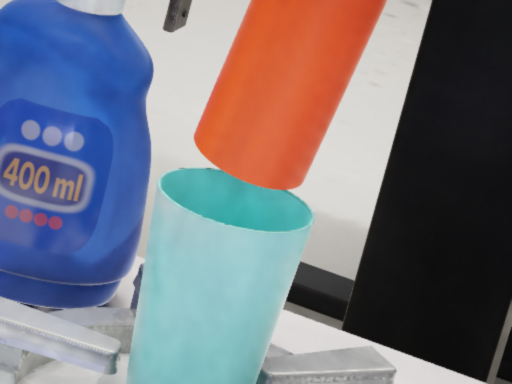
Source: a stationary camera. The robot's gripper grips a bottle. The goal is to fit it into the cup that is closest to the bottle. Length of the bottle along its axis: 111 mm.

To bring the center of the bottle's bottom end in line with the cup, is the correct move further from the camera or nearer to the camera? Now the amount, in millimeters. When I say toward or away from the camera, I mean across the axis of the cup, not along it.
Further, 3.8 mm
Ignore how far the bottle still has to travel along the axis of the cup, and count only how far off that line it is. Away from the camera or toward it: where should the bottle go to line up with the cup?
Away from it
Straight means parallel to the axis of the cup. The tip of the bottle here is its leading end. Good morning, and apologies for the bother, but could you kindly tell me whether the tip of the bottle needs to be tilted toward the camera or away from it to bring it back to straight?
Toward
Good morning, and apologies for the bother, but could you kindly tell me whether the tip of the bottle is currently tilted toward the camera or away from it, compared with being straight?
Away
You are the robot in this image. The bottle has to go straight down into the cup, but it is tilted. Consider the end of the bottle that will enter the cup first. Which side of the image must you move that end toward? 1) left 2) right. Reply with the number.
2
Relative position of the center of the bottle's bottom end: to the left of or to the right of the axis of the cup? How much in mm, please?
Right, 0.5 mm
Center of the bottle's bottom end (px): (248, 157)
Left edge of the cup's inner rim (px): (160, 179)
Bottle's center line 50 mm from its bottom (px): (315, 7)
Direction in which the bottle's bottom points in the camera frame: [-0.37, 0.83, 0.42]
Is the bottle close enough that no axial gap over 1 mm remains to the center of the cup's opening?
No
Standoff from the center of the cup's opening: 14.6 mm
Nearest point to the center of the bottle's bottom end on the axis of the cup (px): (248, 153)
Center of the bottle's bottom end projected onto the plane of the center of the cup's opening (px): (237, 203)
